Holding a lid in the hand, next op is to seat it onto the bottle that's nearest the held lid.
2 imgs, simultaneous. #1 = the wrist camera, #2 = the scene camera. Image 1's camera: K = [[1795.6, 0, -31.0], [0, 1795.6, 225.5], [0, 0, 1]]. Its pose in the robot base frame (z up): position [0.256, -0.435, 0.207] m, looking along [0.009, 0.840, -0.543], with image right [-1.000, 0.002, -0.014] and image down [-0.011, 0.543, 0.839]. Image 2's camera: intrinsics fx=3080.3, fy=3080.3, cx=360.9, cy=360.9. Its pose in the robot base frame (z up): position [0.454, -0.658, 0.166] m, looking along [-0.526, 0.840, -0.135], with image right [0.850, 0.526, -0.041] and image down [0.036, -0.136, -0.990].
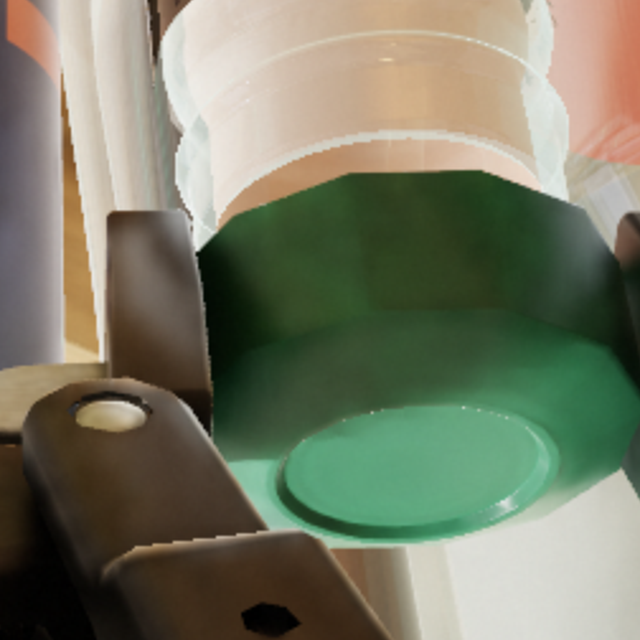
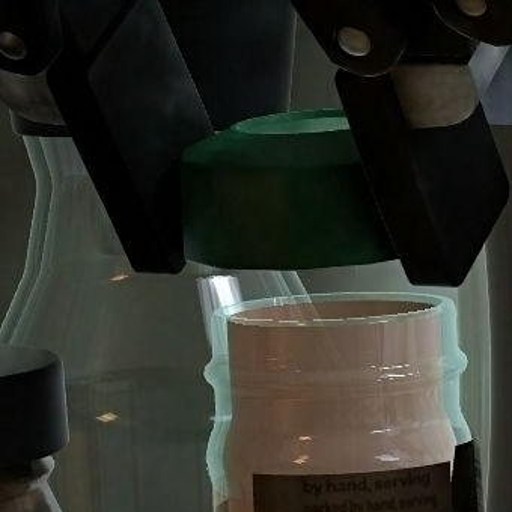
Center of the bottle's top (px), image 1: (378,235)
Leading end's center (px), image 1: (386,308)
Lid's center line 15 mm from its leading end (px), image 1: (407,451)
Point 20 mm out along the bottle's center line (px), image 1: (403,424)
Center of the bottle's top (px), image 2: (333,305)
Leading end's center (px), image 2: (327,243)
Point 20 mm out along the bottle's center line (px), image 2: (327,165)
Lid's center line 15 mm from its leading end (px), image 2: (318,138)
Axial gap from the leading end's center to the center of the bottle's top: 9 mm
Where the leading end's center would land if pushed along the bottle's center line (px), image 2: (329,307)
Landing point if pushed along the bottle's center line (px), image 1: (375,224)

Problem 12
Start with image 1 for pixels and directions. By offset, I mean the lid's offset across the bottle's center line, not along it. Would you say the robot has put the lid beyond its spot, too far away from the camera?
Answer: No

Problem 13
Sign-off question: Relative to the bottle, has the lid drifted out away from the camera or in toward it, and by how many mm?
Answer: In toward the camera, 2 mm

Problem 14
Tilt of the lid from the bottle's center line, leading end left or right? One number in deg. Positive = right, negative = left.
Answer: -1

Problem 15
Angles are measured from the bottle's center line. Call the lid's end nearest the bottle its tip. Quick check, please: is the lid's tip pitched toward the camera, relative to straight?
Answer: No

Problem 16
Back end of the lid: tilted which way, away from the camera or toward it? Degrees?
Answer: Toward the camera, 5°
